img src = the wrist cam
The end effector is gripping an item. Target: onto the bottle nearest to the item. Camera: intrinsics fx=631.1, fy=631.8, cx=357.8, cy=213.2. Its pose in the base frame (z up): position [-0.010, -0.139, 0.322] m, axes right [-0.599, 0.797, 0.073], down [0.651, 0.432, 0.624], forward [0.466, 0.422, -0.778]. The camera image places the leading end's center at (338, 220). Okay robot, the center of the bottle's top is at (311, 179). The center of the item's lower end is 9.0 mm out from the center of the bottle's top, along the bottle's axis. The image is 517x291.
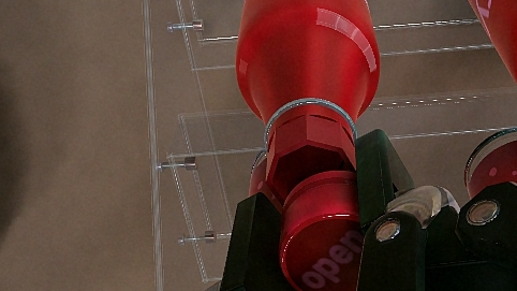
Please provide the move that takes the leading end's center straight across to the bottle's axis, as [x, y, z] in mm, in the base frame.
[-1.7, -9.2, 0.0]
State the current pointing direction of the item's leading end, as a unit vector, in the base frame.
[0.04, 0.11, -0.99]
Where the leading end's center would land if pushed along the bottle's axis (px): (337, 199)
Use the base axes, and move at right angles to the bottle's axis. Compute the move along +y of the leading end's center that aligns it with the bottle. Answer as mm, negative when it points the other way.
-9.2
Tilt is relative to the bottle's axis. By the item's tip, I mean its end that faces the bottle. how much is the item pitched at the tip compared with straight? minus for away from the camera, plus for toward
-6°
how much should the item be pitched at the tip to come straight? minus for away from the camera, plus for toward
+6°
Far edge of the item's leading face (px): (340, 265)
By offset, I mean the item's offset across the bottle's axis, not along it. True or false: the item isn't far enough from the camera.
False
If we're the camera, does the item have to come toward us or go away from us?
toward us
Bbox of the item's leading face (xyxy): [281, 170, 395, 265]
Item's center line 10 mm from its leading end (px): (337, 243)
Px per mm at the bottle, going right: 3.9
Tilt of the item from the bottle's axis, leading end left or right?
Right
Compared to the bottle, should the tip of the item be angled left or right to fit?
Left.
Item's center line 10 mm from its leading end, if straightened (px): (340, 246)
